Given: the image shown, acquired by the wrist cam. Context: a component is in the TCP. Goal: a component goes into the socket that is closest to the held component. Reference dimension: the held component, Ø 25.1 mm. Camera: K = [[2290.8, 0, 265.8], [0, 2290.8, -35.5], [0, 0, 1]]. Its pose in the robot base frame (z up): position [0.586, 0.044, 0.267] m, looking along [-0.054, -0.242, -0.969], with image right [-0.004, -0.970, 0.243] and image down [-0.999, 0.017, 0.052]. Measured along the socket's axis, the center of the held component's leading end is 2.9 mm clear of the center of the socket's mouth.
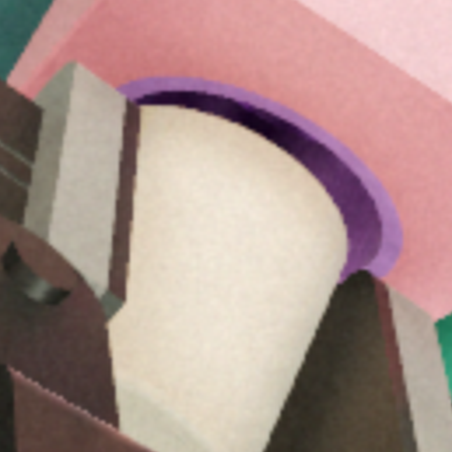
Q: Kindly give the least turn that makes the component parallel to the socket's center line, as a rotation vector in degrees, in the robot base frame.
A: [-2, -3, 0]

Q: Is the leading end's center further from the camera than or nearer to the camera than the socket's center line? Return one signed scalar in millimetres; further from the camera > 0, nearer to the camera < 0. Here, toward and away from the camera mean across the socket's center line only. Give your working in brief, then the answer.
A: Leading end at (211, 203), socket at (244, 189)
Gap along the axis ≈ 2.9 mm
Pushed straight in, it lands at (224, 178)
Its miss has a component of 0.9 px nearer to the camera
Scale that way ≈ 5.92 px/mm
Offset = 0.9 / 5.92 = 0.2 mm
So: -0.2

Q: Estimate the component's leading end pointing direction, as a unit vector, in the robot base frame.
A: [0.65, -0.51, -0.56]

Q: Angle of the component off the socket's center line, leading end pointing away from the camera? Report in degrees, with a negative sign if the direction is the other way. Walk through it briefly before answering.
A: If it were straight, the component would be seen about 60° from end-on
It's seen about 57° from end-on
Its tail end leans 60 - 57 = 3° nearer to the camera, so its leading end points further from the camera
So: 3

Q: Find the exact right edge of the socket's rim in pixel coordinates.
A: (376, 255)

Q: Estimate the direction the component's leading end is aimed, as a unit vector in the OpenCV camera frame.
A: [0.36, -0.69, 0.63]

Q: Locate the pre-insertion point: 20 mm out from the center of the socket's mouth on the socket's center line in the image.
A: (150, 376)
